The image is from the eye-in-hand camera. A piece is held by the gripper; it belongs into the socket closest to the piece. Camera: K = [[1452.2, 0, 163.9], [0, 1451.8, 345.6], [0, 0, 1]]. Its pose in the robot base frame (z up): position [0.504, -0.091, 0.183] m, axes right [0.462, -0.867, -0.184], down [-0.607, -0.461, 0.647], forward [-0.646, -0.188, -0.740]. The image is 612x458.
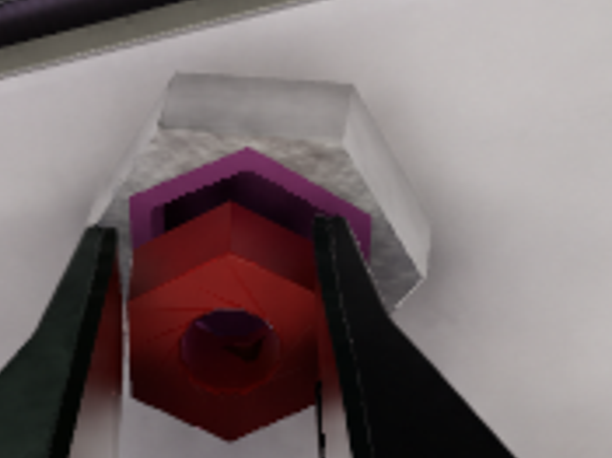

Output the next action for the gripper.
Tilt the piece's tail end 7° to the left and 8° away from the viewer, pivoting on its leading end. Move the piece 1 mm to the right and 3 mm toward the viewer. Then slide it straight in.
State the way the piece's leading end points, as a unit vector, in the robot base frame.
[-0.16, 0.08, -0.98]
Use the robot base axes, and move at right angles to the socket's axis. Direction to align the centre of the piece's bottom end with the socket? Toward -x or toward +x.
+x
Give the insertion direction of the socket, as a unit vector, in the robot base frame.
[0.00, 0.00, -1.00]
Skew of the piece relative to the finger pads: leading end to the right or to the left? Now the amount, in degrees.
0°
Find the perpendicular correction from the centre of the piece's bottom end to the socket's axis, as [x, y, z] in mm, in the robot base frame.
[2.9, -0.5, 0.0]
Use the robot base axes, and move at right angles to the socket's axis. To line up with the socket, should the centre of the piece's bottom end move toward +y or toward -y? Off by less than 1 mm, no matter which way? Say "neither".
neither
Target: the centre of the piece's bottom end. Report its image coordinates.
(230, 296)
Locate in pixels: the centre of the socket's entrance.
(248, 262)
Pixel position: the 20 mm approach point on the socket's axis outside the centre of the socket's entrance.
(227, 351)
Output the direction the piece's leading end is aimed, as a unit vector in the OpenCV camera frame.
[0.04, -0.57, 0.82]
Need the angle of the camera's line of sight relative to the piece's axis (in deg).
33°
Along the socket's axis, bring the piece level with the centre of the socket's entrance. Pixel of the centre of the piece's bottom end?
(235, 273)
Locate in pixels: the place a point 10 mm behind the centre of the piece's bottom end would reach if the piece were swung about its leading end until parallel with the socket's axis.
(219, 341)
